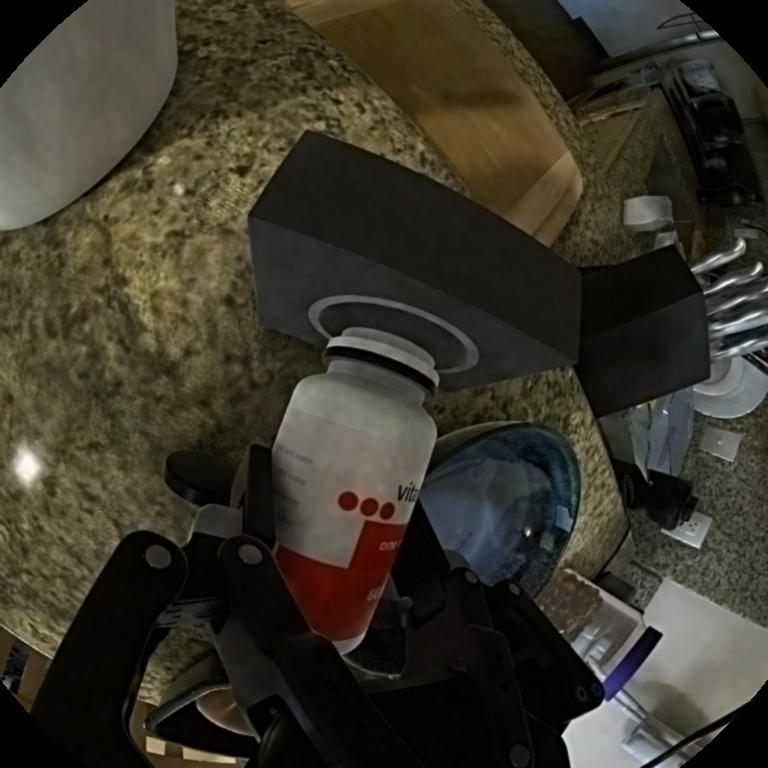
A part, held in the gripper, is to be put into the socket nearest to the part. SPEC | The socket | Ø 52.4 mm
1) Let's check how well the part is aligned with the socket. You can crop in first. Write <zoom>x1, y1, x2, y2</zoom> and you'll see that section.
<zoom>190, 308, 650, 768</zoom>
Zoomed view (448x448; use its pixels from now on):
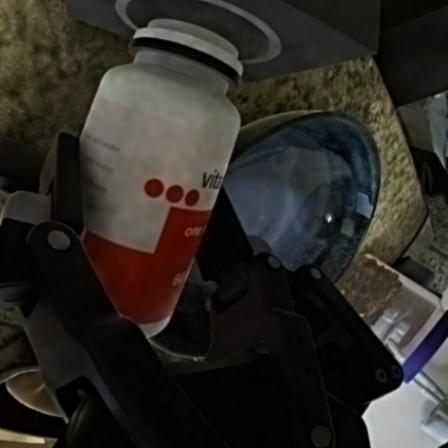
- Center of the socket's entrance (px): (196, 32)
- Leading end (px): (192, 41)
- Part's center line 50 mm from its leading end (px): (145, 175)
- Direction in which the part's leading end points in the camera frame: [0.32, -0.93, 0.20]

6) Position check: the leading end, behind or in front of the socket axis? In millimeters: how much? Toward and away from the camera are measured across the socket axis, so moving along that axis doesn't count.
Behind, 4 mm

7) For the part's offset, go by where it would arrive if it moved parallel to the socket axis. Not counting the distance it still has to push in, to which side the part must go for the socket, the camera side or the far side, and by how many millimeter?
To the camera side, 4 mm.

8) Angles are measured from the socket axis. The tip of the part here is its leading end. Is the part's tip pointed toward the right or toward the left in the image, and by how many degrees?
Toward the right, 3°

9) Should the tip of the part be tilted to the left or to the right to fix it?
The tip should be tilted to the left.
